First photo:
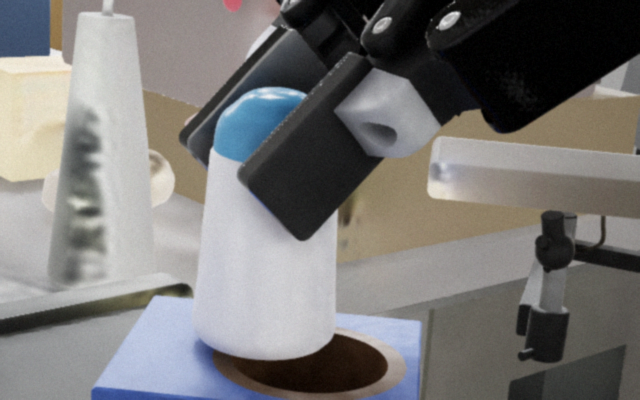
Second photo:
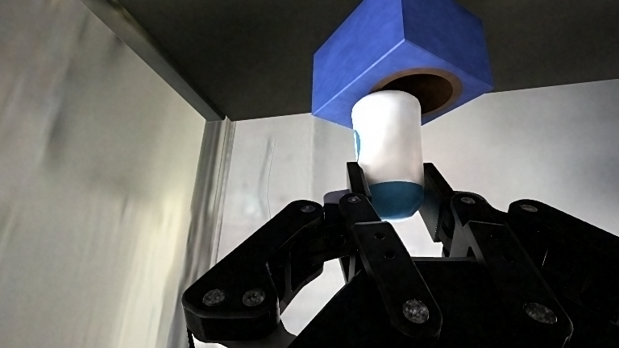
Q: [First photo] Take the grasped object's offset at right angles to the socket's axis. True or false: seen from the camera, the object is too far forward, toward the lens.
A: False
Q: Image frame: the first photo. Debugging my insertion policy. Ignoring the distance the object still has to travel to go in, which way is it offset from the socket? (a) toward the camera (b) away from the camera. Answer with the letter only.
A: b
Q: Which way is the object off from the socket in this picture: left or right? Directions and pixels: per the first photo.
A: left
